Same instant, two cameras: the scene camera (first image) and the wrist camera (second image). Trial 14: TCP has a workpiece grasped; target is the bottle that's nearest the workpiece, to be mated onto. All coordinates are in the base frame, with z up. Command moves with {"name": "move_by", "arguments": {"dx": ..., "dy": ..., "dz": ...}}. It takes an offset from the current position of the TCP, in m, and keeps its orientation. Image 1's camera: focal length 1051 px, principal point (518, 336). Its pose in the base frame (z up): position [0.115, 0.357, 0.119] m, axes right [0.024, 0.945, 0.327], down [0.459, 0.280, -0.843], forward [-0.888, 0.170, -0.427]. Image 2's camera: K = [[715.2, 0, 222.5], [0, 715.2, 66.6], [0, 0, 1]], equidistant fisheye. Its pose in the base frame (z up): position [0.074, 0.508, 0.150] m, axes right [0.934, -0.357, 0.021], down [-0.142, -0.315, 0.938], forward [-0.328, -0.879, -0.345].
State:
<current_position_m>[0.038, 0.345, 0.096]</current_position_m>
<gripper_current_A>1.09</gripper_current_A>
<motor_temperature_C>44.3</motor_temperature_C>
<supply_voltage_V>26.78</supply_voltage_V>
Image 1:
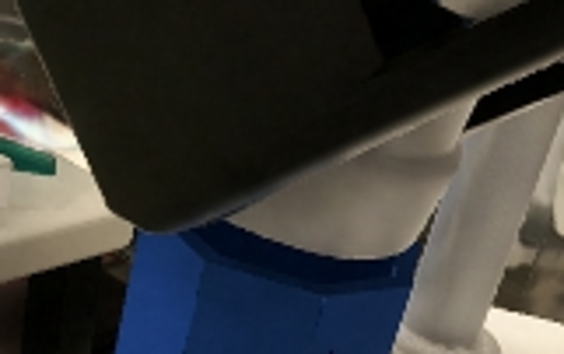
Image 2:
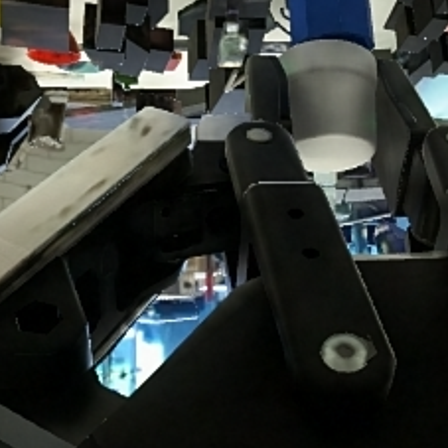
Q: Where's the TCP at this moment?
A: [0.038, 0.345, 0.096]

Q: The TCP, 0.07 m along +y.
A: {"name": "move_by", "arguments": {"dx": 0.000, "dy": 0.070, "dz": 0.000}}
